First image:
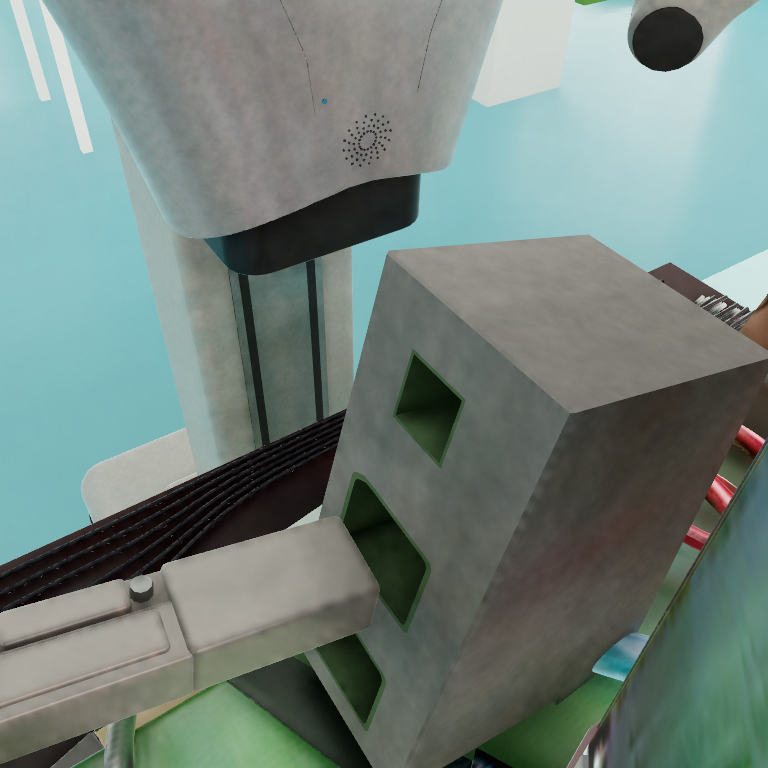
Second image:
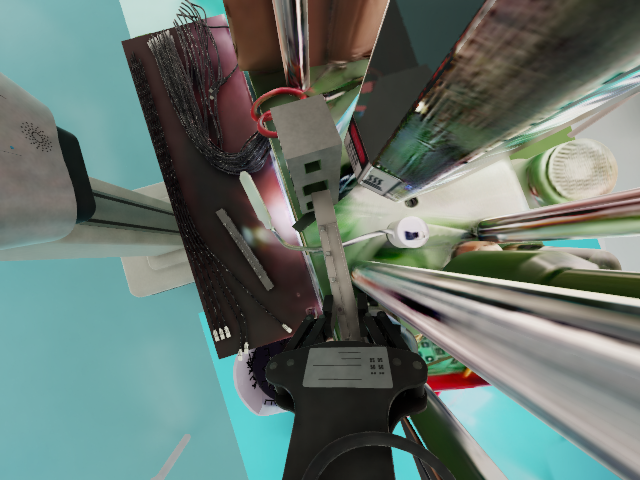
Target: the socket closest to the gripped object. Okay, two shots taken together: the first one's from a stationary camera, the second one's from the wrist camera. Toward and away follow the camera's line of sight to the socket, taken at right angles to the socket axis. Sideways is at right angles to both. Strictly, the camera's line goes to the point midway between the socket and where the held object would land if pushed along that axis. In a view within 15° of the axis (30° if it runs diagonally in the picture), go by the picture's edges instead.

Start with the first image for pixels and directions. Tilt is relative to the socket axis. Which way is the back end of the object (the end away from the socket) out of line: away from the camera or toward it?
Away from the camera
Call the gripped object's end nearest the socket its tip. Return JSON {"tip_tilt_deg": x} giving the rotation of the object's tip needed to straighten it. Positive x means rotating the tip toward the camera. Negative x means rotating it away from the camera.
{"tip_tilt_deg": -7}
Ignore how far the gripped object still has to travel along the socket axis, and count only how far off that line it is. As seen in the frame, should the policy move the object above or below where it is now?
Above
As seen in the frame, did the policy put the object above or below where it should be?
Below
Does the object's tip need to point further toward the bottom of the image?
No
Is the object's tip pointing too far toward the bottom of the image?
Yes
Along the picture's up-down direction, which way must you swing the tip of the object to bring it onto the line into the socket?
Upward
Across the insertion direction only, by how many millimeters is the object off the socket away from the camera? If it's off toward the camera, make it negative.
-1.5 mm
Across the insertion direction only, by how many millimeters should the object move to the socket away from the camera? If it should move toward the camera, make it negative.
+1.5 mm
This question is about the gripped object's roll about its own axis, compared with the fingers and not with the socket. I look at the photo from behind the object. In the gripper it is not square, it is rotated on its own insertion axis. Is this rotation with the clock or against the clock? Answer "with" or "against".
with
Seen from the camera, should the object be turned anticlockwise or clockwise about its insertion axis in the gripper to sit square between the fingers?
Anticlockwise
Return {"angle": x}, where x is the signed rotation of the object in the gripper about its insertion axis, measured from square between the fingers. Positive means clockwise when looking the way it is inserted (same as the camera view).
{"angle": 11}
